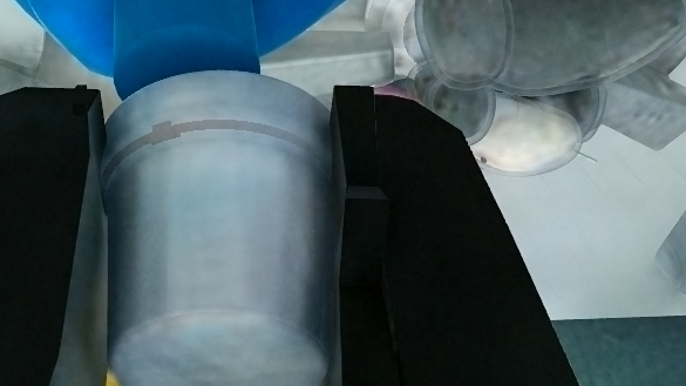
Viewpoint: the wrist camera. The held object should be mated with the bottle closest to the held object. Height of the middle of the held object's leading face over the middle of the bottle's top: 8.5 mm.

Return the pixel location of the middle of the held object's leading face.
x=224, y=152
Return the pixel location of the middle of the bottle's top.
x=187, y=81
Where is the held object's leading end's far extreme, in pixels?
x=227, y=224
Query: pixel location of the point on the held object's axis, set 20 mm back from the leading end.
x=219, y=330
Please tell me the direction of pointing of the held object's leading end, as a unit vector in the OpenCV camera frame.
[-0.02, -0.76, 0.65]
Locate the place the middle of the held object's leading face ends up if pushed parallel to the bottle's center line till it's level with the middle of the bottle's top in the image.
x=219, y=91
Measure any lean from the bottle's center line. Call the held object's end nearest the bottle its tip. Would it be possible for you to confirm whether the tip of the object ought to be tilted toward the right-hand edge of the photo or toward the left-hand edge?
It ought to be tilted toward the left-hand edge.
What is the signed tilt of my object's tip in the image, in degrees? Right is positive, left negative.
4°
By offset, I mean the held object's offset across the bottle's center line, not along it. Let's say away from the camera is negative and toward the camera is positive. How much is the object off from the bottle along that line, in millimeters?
-2 mm
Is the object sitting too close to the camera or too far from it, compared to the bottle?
Too far
